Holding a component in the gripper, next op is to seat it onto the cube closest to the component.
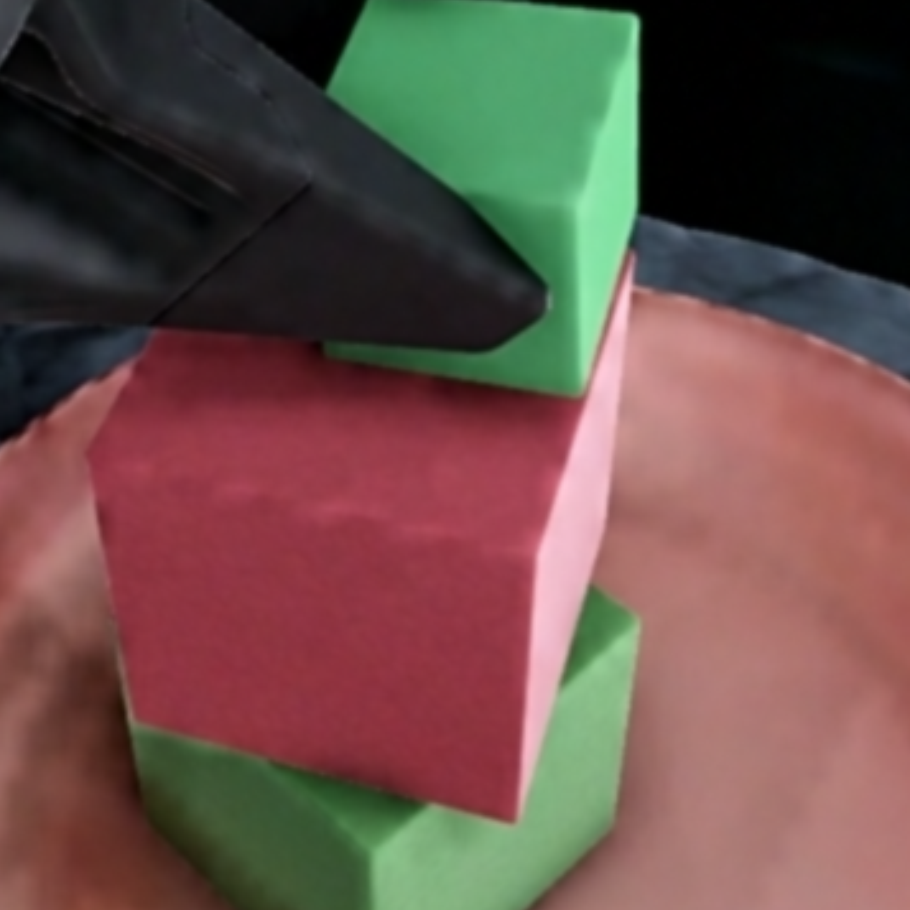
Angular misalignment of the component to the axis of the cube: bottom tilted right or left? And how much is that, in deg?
Right, 5°

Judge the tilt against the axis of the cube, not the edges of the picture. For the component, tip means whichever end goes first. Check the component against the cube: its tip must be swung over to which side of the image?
Left

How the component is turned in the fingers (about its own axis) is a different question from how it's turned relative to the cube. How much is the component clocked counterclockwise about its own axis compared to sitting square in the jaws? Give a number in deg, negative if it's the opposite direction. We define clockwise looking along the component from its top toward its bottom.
-9

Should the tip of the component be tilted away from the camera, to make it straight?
No

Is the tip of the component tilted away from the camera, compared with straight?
Yes

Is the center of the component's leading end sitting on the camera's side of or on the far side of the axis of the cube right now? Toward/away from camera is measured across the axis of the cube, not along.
Far side

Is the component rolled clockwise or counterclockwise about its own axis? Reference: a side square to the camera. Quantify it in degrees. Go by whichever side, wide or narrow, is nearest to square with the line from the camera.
Clockwise, 18°
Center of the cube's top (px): [371, 343]
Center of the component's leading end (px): [483, 283]
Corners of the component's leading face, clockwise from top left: [395, 178], [637, 210], [582, 401], [322, 359]
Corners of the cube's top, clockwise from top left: [240, 175], [637, 245], [537, 556], [79, 451]
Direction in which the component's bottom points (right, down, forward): [0.15, 0.65, 0.74]
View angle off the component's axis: 43°
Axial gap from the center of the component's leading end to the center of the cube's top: 5.1 mm
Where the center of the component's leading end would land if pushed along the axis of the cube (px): [481, 316]
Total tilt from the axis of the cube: 8°
